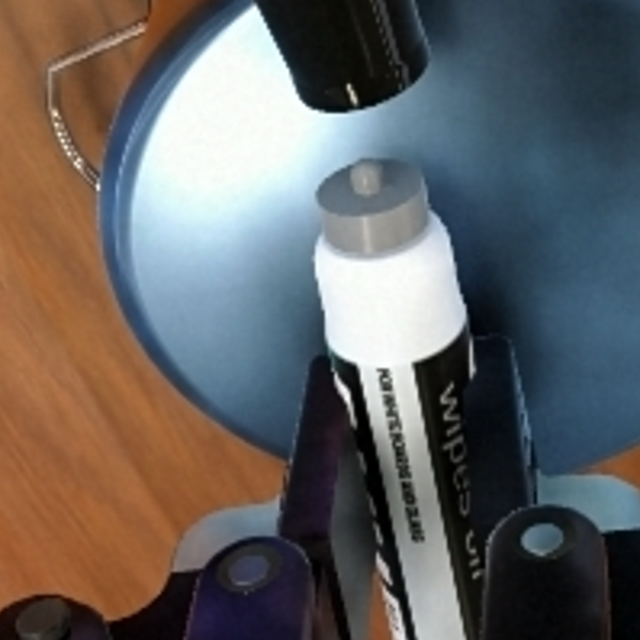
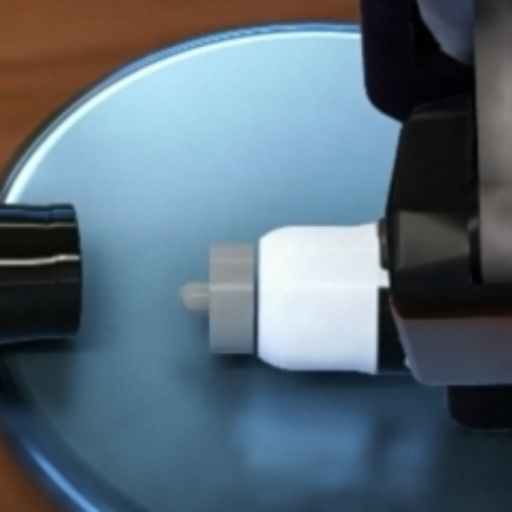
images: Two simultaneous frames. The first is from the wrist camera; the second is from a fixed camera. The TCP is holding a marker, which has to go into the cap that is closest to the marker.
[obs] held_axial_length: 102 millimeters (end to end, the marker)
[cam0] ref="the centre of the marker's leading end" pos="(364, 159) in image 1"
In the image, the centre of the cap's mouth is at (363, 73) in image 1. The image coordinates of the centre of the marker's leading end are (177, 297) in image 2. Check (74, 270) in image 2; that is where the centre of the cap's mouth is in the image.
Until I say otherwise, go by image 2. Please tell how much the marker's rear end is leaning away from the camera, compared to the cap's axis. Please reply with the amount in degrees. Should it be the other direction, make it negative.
-9
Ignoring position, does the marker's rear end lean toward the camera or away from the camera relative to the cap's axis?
toward
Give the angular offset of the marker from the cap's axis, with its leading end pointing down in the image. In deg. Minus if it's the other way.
-2
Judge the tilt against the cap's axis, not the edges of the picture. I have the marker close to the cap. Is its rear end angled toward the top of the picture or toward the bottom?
Bottom
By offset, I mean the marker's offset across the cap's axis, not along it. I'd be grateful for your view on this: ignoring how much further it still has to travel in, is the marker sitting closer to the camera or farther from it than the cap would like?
closer
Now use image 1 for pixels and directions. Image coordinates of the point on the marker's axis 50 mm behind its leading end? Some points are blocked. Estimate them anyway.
(429, 492)
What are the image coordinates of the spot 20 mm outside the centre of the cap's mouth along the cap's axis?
(413, 214)
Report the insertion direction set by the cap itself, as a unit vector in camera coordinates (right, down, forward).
[-0.29, -0.83, -0.47]
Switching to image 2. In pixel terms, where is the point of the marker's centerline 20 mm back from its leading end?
(351, 298)
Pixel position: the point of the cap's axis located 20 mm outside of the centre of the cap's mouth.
(246, 264)
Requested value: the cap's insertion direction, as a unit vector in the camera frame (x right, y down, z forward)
[-1.00, 0.03, -0.07]
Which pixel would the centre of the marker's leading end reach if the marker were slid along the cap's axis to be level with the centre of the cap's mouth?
(76, 301)
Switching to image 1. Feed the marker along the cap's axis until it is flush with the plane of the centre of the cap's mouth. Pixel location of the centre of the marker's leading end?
(333, 75)
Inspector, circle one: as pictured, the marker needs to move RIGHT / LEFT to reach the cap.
Right
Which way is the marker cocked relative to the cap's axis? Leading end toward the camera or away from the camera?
away
